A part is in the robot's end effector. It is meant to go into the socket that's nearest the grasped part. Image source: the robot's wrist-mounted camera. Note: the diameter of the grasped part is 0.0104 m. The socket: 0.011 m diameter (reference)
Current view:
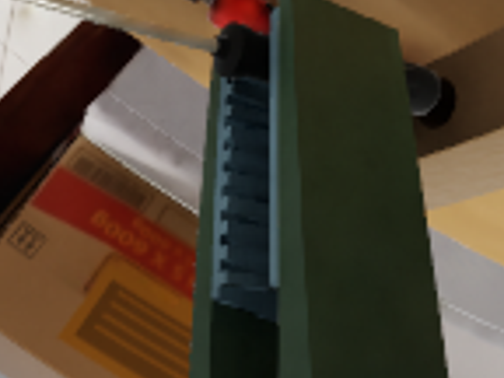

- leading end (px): (426, 91)
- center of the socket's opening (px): (436, 103)
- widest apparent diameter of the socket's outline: 53 px
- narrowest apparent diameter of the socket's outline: 37 px
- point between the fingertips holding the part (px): (305, 42)
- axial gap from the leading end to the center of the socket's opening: 3.3 mm
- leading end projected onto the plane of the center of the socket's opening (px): (437, 95)
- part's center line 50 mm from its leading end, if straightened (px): (216, 17)

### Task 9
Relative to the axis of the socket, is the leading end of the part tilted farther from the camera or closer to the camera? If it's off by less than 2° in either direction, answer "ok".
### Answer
farther

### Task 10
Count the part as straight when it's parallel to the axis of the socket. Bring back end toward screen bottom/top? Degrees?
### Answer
Toward screen top, 5°

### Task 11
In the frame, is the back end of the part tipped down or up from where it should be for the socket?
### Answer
down
